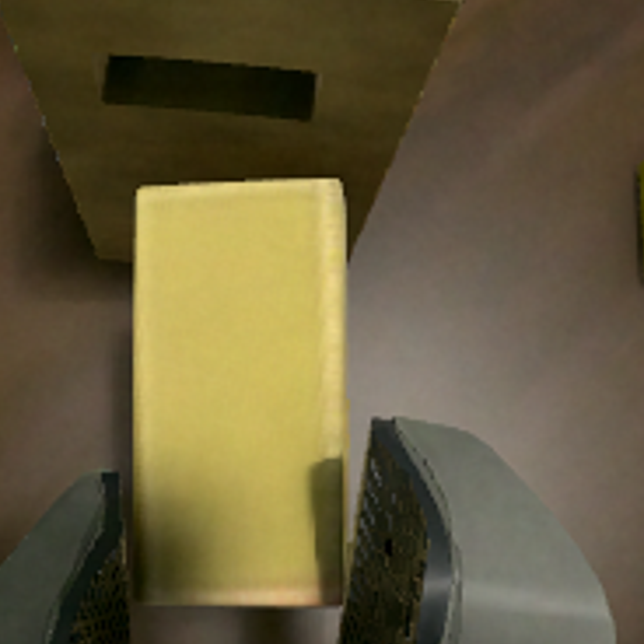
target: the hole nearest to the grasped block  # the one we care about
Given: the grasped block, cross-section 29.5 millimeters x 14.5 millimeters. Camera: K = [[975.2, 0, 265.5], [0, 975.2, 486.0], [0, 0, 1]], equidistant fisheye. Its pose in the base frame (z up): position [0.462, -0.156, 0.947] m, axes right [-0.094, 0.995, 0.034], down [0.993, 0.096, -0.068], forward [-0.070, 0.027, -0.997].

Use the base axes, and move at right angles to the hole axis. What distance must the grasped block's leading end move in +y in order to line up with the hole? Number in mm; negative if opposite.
-6.3
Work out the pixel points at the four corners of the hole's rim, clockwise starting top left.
[88, 53], [323, 72], [312, 122], [101, 103]
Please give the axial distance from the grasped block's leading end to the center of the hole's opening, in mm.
8.8 mm
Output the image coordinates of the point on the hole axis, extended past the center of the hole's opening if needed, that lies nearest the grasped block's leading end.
[198, 145]
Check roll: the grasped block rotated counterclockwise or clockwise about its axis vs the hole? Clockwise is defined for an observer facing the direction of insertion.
Counterclockwise
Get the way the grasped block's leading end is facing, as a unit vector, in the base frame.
[-0.99, -0.10, 0.08]
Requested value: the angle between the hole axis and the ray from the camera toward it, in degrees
63 degrees
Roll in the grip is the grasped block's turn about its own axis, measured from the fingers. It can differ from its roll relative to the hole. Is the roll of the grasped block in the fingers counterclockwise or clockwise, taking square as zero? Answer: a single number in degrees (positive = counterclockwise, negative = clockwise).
9
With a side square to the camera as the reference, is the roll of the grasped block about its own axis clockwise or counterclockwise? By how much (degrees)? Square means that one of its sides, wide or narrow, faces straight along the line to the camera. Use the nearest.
Counterclockwise, 9 degrees
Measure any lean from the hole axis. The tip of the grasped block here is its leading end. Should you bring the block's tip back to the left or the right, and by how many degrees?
The right, 6°
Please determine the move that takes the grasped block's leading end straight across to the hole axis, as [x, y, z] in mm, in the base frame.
[0.0, -6.3, 16.8]
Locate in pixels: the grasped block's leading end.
[243, 194]
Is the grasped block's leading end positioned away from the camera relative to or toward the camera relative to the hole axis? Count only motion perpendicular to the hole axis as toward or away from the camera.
Away
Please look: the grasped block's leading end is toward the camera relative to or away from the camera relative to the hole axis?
Away
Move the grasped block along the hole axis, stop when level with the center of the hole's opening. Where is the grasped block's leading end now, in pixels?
[249, 141]
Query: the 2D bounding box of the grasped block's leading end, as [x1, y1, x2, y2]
[134, 176, 346, 211]
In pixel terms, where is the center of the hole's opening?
[205, 87]
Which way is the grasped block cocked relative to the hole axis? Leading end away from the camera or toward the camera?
Toward
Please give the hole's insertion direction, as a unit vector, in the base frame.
[-1.00, 0.00, 0.00]
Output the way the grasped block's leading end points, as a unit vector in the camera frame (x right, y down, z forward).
[0.00, -1.00, -0.01]
